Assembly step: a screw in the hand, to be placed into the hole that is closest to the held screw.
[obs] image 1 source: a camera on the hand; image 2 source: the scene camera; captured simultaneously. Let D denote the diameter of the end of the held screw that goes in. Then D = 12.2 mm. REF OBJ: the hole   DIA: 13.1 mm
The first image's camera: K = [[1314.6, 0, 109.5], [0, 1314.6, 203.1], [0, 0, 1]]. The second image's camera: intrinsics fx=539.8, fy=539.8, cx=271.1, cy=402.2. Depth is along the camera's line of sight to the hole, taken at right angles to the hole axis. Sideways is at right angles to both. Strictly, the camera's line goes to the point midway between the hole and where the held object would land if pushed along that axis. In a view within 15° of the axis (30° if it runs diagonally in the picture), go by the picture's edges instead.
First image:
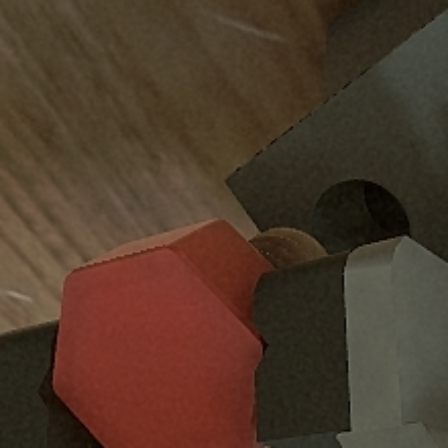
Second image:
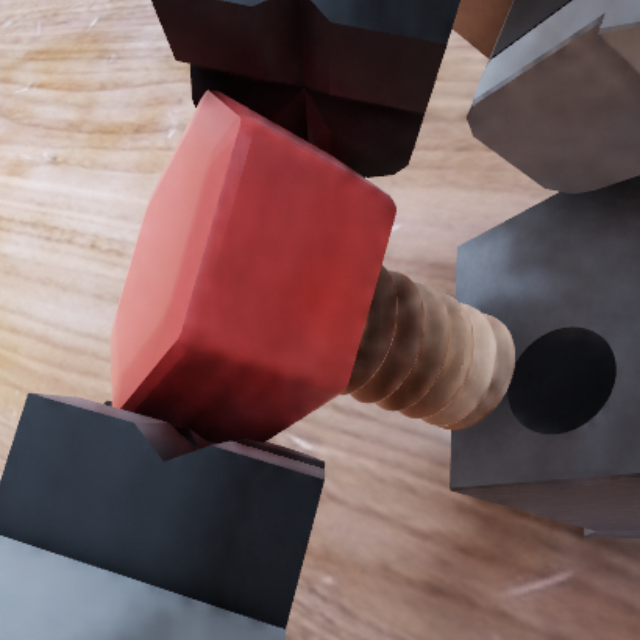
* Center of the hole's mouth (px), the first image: (359, 229)
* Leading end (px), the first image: (291, 275)
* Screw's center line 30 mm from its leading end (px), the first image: (168, 357)
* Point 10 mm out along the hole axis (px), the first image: (331, 250)
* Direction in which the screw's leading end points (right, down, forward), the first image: [0.52, -0.23, 0.82]
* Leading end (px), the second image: (468, 374)
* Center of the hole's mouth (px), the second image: (557, 380)
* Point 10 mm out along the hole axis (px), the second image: (502, 353)
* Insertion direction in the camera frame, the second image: [0.84, 0.27, 0.47]
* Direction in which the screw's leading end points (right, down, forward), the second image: [0.85, 0.25, 0.46]
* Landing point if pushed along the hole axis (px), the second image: (554, 411)
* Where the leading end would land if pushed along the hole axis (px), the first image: (335, 242)
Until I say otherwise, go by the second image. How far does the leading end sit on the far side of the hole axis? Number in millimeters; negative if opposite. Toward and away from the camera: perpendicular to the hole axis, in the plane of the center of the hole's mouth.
-1.9
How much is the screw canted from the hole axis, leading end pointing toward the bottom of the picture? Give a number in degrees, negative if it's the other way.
-2
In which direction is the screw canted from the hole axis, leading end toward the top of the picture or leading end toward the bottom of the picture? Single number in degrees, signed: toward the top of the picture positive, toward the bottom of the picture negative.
2
